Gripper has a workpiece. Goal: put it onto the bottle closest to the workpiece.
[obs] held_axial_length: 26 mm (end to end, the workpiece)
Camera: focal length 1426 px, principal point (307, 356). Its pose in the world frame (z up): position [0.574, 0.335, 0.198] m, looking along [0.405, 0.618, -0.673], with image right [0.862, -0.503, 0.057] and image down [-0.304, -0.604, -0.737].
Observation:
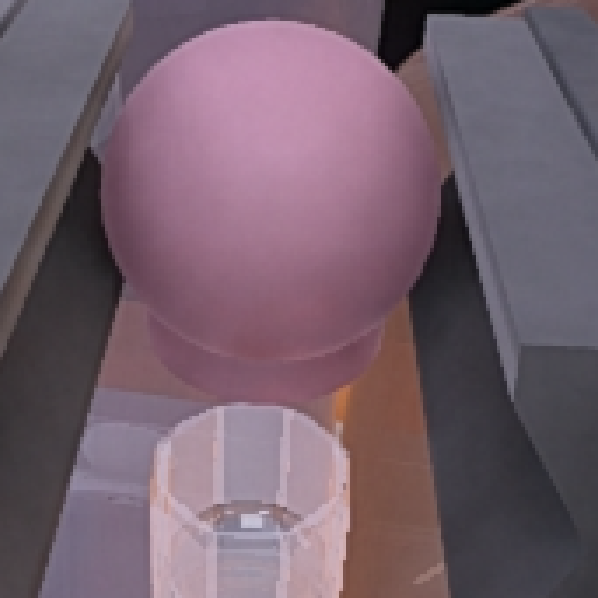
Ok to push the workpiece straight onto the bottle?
Yes. It's lined up and straight, so push it straight on.

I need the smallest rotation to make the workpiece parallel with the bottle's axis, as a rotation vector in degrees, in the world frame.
[0, 0, 0]

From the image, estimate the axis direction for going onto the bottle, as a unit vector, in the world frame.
[0.00, 0.00, -1.00]

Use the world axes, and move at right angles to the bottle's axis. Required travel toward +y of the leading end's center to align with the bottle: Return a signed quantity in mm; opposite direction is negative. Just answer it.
0.1
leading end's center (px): (264, 324)
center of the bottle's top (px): (252, 467)
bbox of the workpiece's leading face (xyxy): [145, 251, 382, 407]
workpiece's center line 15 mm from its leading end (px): (272, 171)
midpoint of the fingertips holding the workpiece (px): (274, 142)
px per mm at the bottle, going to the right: 11.2
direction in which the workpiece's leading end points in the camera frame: [-0.06, 0.74, 0.67]
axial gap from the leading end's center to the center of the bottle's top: 16.9 mm
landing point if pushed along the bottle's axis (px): (257, 466)
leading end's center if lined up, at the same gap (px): (259, 325)
